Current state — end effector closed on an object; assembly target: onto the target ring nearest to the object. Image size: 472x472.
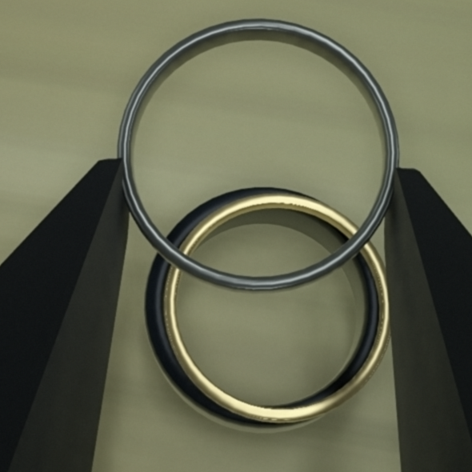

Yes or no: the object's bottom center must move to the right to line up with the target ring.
Yes

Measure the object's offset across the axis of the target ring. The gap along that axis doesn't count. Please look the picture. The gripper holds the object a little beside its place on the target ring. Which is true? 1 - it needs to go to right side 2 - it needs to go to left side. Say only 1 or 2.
1

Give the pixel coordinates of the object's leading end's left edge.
(120, 157)

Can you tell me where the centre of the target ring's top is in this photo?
(279, 301)

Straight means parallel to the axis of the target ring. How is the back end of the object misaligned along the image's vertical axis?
Tilted down

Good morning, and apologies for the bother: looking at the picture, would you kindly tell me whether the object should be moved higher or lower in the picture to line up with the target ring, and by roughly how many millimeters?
Lower, by 7.3 mm

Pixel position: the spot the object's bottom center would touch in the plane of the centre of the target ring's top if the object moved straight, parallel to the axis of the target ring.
(251, 225)

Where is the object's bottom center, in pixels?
(257, 156)

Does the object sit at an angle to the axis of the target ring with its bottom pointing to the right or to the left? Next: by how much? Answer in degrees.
1 degree right

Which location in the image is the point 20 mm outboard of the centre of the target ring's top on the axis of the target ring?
(293, 244)

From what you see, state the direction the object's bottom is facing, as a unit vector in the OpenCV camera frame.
[0.03, 0.27, 0.96]
